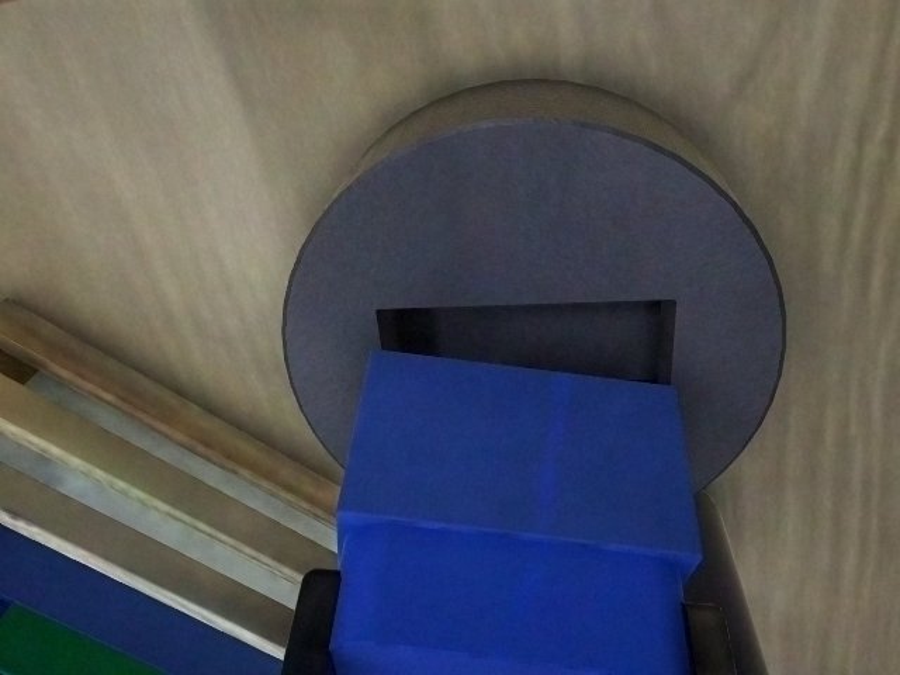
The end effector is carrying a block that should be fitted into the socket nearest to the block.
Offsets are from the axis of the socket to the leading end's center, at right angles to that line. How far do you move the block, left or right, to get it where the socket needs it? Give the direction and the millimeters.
2.5 mm right

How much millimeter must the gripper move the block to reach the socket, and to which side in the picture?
2.5 mm to the right

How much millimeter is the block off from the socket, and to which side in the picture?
2.5 mm to the left

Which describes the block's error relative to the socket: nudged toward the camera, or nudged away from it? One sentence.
It's nudged away from the camera.

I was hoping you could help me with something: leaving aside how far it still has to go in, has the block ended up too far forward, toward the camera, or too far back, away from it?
back

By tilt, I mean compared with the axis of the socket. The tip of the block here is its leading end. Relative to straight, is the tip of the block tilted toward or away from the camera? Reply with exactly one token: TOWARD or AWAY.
TOWARD

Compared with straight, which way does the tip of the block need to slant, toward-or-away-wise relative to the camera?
Away from the camera

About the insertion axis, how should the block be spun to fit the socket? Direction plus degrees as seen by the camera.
CCW 11°
